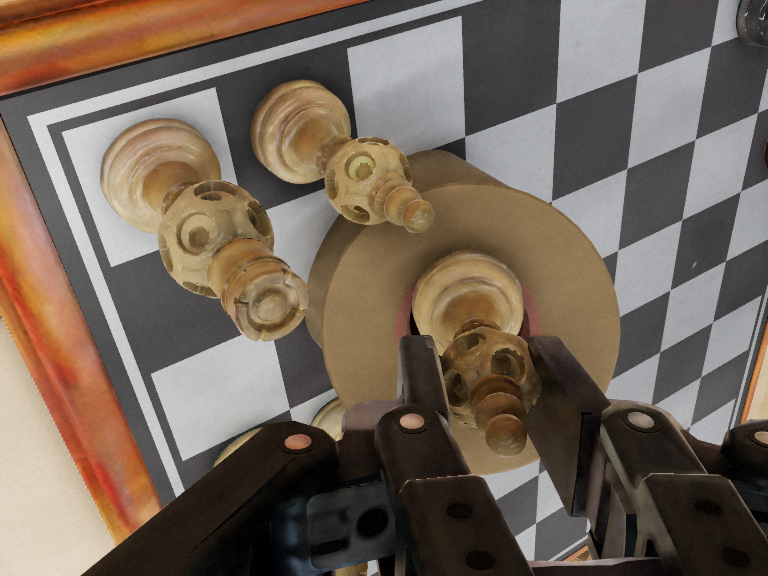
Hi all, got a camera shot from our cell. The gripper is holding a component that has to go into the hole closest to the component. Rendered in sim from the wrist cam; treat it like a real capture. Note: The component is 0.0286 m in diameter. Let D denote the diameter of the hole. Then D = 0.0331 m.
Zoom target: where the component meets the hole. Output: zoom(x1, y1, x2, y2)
zoom(230, 20, 640, 430)
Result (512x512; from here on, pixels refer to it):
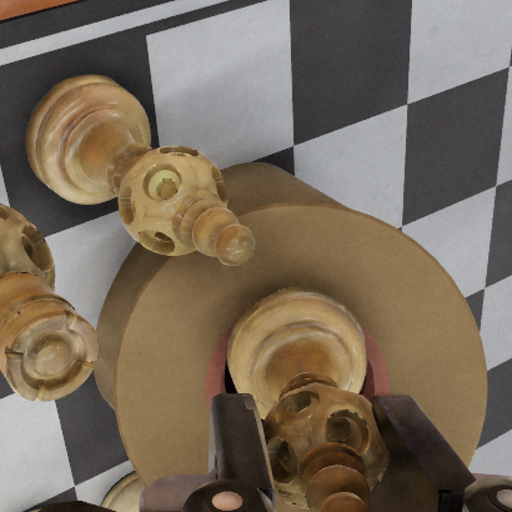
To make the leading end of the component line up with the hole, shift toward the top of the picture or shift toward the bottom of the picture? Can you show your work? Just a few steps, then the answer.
Leading end at (296, 351), hole at (297, 390)
Gap along the axis ≈ 5.2 mm
Pushed straight in, it lands at (295, 348)
Its miss has a component of 41.3 px toward the top of the picture
Scale that way ≈ 4.62 px/mm
Offset = 41.3 / 4.62 = 8.9 mm
Final answer: Down
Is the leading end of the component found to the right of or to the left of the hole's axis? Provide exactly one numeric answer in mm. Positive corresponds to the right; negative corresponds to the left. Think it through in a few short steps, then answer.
Leading end at (296, 351), hole at (297, 390)
Gap along the axis ≈ 5.2 mm
Pushed straight in, it lands at (295, 348)
Its miss has a component of 2.4 px to the left
Scale that way ≈ 4.7 px/mm
Offset = 2.4 / 4.7 = 0.5 mm
Final answer: -0.5
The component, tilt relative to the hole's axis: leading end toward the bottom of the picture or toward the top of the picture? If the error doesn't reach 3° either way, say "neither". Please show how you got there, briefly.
Leading end at (296, 351)
50 mm back along its center line: (331, 466)
If it were straight, that would be at (303, 394)
The difference has a component of 74.3 px toward the bottom of the picture
At about 6.25 px/mm, that's 74.3 / 6.25 = 11.9 mm
Its tail end leans asin(11.9 / 50) = 14° that way, so its leading end points toward the top of the picture
Final answer: Up
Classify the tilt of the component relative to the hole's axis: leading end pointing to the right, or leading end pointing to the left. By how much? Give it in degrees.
5° left
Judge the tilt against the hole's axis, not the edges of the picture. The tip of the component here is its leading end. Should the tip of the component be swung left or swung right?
It should be swung right.
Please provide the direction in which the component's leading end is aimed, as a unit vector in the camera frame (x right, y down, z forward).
[-0.01, -0.35, 0.94]
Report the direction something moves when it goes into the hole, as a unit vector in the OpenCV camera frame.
[0.09, -0.11, 0.99]
